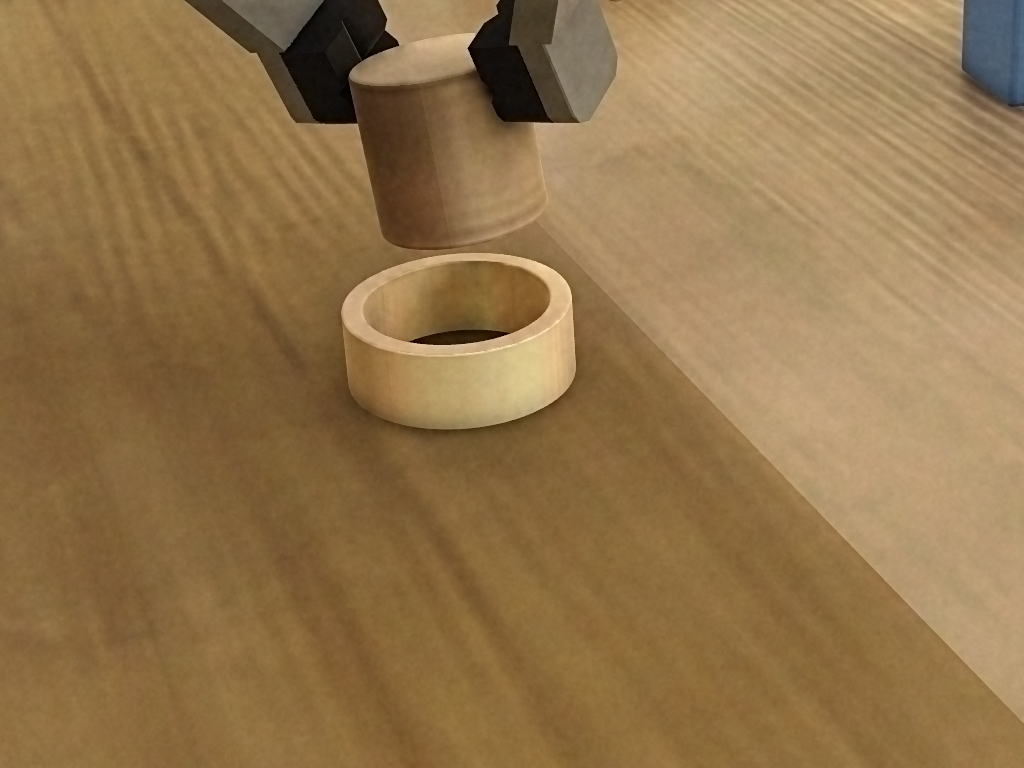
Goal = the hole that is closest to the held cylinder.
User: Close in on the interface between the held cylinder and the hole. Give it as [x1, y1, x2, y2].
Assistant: [230, 0, 740, 510]
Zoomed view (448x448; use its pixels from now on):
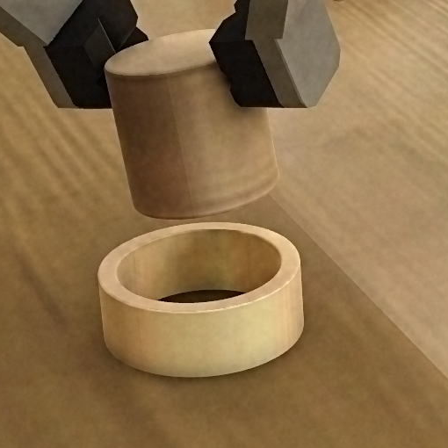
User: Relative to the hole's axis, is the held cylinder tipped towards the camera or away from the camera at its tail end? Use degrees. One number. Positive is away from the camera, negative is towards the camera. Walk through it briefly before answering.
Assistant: If it were straight, the held cylinder would be seen about 66° from end-on
It's seen about 71° from end-on
Its tail end leans 71 - 66 = 5° away from the camera, so its lower end points towards the camera
So: 5
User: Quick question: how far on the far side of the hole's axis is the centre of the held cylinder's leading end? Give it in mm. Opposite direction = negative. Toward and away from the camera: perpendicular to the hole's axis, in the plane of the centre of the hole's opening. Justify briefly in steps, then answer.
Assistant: Lower end at [206, 193], hole at [199, 264]
Gap along the axis ≈ 13.8 mm
Pushed straight in, it lands at [211, 256]
Its miss has a component of 7.3 px away from the camera
Scale that way ≈ 2.2 px/mm
Offset = 7.3 / 2.2 = 3.3 mm
So: 3.3
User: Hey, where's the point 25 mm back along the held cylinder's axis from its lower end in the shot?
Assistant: [182, 70]
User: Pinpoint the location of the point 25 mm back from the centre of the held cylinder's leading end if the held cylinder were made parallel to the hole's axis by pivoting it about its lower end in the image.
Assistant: [197, 72]
